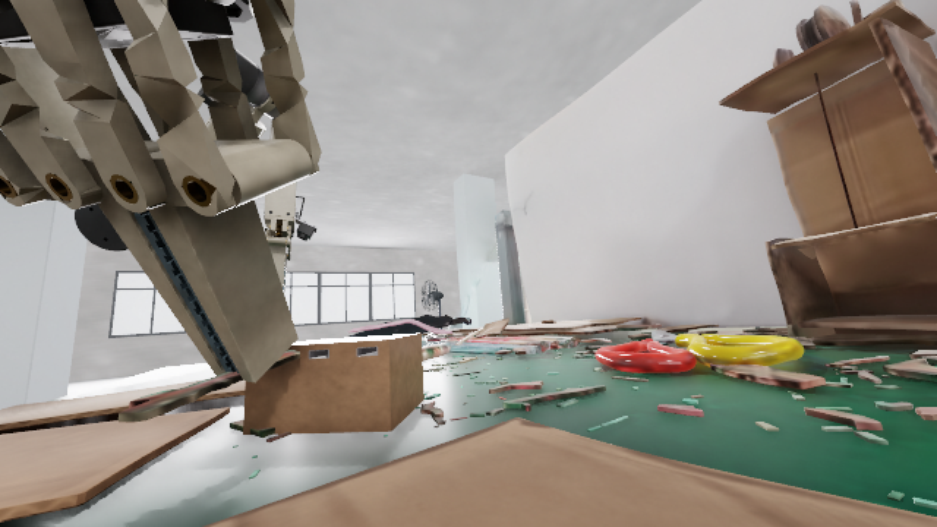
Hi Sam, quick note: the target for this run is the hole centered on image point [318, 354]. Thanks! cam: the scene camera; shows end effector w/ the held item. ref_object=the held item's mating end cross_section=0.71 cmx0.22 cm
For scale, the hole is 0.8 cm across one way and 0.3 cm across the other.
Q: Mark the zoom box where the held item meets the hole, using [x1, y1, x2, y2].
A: [210, 270, 360, 420]
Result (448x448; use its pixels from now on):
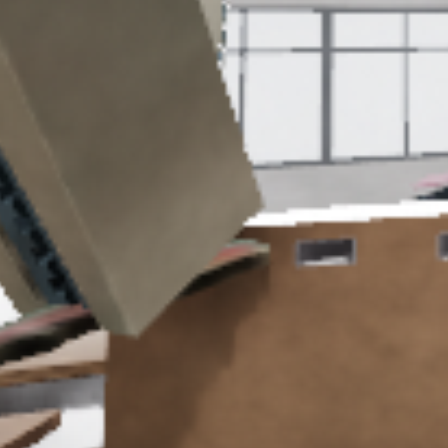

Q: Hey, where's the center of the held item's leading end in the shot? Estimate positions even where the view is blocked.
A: [259, 248]

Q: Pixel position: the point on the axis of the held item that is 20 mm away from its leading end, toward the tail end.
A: [140, 292]

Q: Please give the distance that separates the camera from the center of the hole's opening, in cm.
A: 14.8 cm

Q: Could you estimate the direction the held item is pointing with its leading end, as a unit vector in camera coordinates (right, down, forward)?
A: [0.16, 0.02, 0.99]

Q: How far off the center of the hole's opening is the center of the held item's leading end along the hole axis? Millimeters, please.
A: 1 mm

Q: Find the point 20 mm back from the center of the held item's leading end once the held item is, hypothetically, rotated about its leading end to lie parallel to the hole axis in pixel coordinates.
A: [146, 268]

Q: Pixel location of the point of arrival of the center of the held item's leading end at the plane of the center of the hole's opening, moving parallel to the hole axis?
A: [265, 247]

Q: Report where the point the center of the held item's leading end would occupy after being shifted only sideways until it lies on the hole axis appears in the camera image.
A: [319, 253]

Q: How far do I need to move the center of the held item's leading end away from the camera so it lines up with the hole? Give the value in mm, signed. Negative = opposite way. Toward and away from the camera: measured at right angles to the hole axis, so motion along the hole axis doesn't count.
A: -8

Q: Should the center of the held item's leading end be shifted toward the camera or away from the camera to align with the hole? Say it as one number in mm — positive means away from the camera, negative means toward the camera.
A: -8

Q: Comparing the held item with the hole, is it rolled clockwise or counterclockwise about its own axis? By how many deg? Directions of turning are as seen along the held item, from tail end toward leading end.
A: 10° clockwise

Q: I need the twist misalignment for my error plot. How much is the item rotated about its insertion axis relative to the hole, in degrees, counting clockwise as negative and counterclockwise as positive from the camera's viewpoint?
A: -10°

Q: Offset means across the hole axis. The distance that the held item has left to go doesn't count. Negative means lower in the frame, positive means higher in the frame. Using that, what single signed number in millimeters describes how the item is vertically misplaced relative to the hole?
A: +2 mm

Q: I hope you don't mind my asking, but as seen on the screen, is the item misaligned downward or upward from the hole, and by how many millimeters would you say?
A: Upward, 2 mm

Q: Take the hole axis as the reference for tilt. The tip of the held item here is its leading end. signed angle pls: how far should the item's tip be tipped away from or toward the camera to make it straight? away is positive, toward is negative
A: +3°

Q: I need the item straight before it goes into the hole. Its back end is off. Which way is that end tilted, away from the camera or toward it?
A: Away from the camera.

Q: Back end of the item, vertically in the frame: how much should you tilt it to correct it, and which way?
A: 7°, up

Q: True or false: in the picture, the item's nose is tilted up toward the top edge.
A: True

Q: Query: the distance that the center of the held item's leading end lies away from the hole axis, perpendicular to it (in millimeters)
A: 9
